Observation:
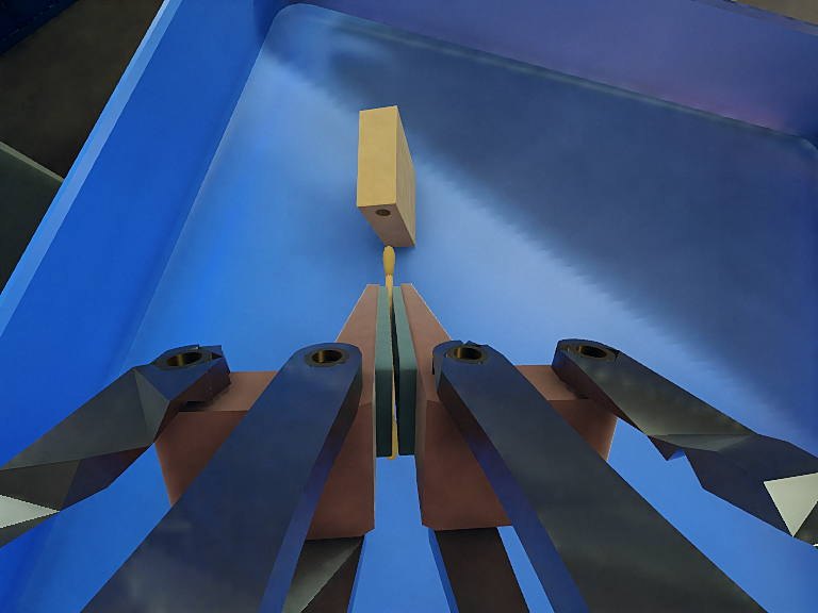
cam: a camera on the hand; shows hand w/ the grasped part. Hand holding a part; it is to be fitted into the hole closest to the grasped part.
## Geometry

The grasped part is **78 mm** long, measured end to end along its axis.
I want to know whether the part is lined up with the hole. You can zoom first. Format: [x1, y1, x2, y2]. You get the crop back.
[290, 150, 460, 320]
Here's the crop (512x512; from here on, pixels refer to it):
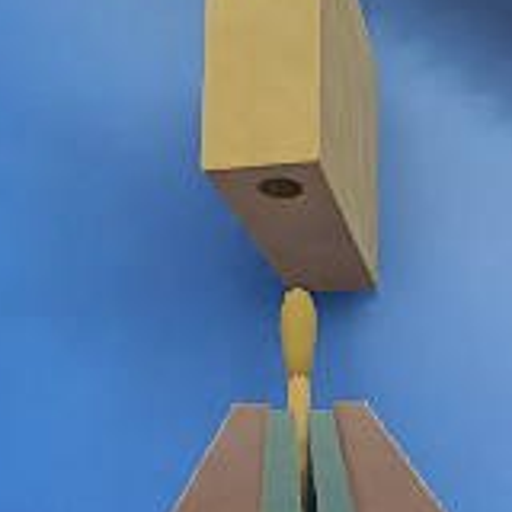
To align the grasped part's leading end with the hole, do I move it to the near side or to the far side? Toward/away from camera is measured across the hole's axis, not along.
near side
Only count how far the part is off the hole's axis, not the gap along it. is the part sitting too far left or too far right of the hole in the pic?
too far right
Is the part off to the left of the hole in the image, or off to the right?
It's off to the right.
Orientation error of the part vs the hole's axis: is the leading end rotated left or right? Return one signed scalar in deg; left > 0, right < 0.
+1.2
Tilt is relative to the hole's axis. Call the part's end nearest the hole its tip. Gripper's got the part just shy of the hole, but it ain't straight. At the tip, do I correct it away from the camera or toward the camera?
Toward
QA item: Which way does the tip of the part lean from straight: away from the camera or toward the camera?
The tip leans 11.2° away from the camera.
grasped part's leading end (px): (297, 291)
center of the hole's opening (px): (280, 188)
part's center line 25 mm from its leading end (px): (300, 464)
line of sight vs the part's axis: 58.6 degrees
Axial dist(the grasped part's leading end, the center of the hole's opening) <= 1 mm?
no
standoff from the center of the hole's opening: 1.3 cm
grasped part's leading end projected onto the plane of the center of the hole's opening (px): (299, 202)
